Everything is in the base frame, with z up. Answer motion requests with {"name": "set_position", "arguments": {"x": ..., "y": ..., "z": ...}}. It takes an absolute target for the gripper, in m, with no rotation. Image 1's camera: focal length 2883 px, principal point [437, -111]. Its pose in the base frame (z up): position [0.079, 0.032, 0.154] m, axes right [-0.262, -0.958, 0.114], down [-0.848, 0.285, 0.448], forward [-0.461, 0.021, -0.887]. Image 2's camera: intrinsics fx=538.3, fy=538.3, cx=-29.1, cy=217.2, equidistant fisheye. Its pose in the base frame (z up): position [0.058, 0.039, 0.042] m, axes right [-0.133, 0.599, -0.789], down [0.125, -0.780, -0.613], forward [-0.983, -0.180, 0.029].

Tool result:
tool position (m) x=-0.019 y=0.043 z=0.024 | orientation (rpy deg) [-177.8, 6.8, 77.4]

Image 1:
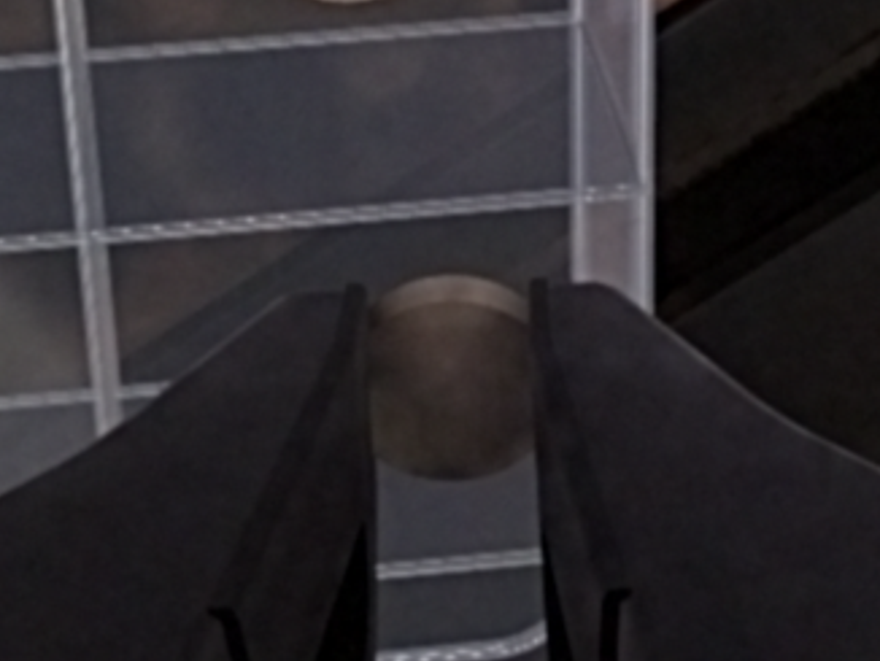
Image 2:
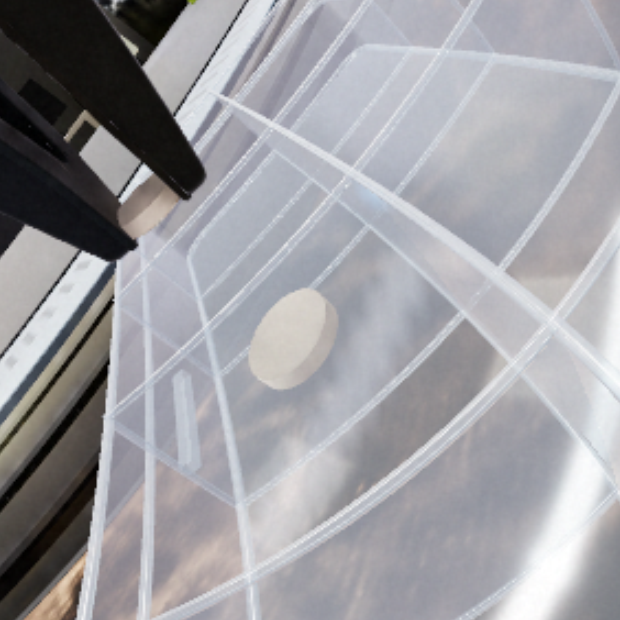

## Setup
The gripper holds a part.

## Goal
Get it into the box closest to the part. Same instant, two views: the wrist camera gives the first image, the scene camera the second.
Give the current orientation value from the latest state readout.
[-177.8, 6.8, 77.4]
